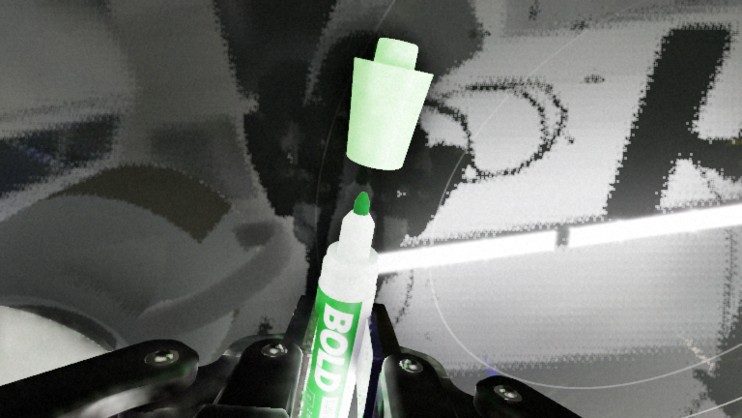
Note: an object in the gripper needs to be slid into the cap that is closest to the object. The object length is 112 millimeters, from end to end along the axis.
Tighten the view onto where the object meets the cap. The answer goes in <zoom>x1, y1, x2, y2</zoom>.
<zoom>290, 140, 460, 310</zoom>
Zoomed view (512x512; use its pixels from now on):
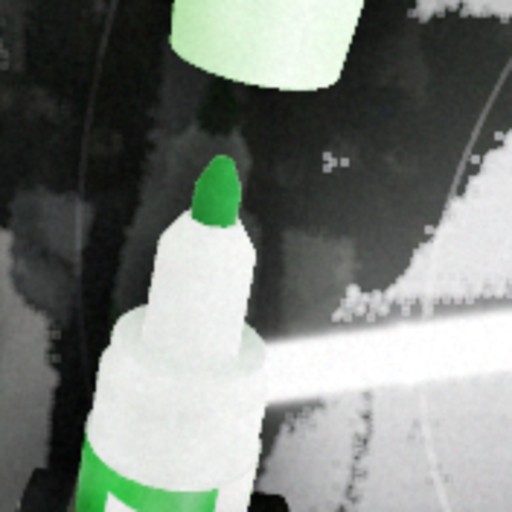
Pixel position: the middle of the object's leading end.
[224, 157]
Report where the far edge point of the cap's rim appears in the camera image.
[258, 37]
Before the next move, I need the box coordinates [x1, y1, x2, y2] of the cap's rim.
[178, 32, 331, 86]
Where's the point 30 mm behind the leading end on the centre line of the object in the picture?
[174, 432]
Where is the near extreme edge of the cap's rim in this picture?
[250, 81]
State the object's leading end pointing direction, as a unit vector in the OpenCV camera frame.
[0.18, -0.91, -0.36]
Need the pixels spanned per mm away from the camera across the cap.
3.2
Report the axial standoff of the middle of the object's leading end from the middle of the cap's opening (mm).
9.1 mm
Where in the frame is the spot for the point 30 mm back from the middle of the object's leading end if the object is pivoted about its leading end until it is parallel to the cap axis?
[171, 419]
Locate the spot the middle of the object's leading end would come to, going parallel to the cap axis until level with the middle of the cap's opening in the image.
[243, 61]
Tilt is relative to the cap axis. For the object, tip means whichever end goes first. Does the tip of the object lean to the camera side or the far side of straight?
It leans to the far side, by 4°.
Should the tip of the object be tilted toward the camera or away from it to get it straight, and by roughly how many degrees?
Toward the camera, 4°
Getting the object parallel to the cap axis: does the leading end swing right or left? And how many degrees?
Right, 1°
